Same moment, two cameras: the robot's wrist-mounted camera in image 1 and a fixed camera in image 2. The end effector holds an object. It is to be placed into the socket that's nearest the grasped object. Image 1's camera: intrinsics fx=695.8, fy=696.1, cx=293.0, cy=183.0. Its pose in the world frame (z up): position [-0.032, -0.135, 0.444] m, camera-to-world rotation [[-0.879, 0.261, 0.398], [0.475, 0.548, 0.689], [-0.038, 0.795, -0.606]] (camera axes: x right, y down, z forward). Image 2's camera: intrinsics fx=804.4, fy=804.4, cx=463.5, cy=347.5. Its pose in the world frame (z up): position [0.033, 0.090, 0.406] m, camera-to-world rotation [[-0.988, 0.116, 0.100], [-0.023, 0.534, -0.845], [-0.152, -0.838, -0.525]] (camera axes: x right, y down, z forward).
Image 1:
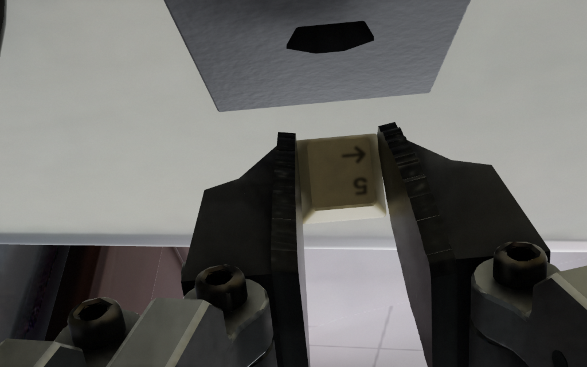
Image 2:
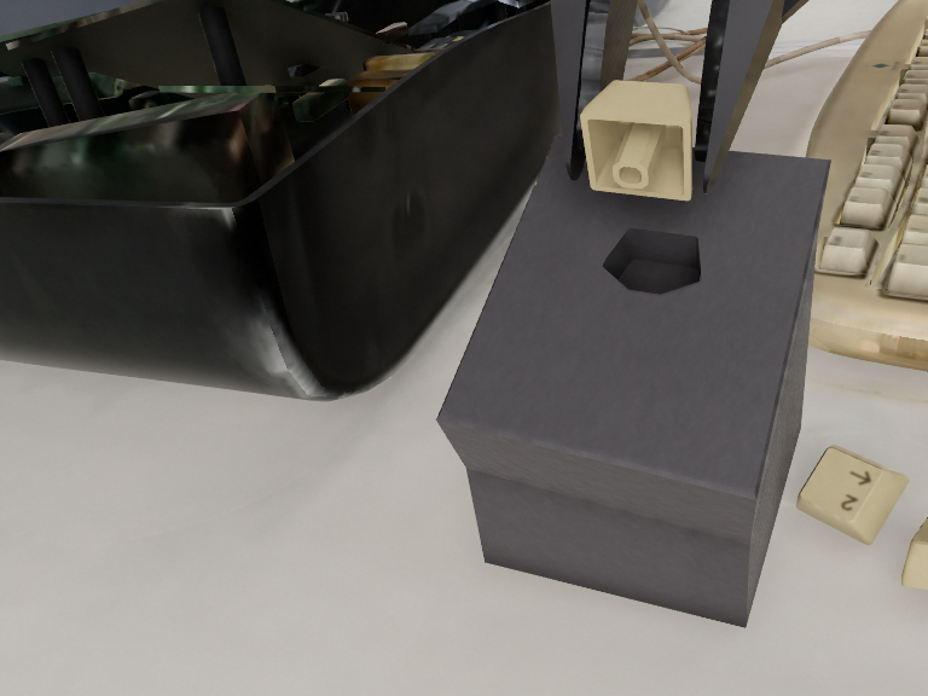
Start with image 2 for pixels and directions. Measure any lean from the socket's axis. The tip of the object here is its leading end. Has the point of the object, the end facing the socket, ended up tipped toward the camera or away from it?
Toward the camera
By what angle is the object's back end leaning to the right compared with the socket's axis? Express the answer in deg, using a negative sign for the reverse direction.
+1
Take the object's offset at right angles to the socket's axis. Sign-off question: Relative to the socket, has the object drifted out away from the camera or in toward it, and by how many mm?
Out away from the camera, 0.8 mm
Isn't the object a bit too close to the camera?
No
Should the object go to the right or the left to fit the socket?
It should go to the right.
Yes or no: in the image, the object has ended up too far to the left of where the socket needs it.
Yes
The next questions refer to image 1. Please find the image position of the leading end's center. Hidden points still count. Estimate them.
(335, 134)
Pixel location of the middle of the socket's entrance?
(330, 38)
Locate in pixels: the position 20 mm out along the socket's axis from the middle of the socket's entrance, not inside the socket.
(339, 132)
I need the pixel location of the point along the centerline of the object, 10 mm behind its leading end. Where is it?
(340, 182)
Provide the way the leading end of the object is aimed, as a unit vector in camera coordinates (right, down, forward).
[-0.08, -0.96, 0.27]
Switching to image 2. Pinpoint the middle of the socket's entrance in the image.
(653, 261)
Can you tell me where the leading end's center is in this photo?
(643, 185)
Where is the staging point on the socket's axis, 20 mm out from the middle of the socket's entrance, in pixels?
(647, 190)
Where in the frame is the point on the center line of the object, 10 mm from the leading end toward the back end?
(640, 140)
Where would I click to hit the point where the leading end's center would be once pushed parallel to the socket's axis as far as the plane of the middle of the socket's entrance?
(650, 258)
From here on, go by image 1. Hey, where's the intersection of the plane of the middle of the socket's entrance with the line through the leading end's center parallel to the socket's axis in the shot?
(326, 38)
